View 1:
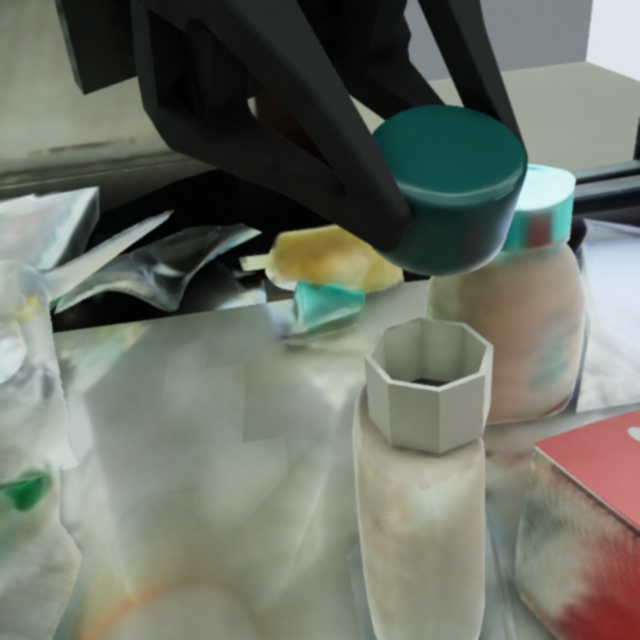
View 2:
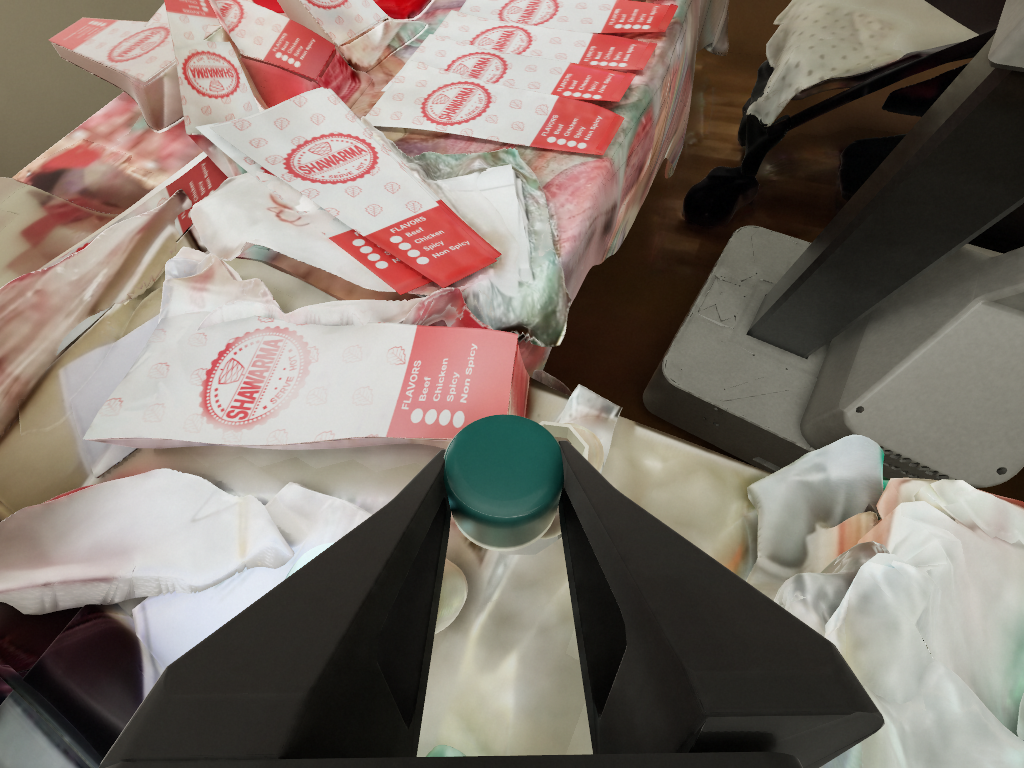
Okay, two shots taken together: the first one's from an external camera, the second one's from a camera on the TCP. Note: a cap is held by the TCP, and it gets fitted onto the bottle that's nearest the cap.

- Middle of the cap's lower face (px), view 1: (433, 221)
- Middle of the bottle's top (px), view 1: (428, 351)
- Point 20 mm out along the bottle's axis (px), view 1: (428, 276)
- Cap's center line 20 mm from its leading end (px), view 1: (445, 157)
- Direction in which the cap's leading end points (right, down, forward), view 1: [0.01, 0.60, 0.80]
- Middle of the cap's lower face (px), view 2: (504, 495)
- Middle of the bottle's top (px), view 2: (552, 455)
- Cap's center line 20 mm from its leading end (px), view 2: (504, 463)
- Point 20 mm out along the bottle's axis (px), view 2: (551, 443)
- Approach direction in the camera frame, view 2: [0.11, 0.39, 0.91]
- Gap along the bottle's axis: 22.3 mm
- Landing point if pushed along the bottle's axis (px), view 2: (511, 501)
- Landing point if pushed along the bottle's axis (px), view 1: (433, 299)
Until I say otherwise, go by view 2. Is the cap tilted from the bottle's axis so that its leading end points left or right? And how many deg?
Left, 7.2°
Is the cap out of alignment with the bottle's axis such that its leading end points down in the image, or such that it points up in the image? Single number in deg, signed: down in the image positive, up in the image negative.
20.6
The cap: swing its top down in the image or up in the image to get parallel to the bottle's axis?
Down
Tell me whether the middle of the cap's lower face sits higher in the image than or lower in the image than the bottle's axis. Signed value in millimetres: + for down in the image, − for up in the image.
17.4
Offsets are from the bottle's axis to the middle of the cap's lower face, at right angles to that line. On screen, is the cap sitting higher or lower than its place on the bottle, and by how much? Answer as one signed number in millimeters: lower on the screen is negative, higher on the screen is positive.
-17.4 mm
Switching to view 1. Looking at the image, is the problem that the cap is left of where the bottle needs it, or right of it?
It's right of it.
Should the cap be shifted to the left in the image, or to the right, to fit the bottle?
It should be shifted to the left.
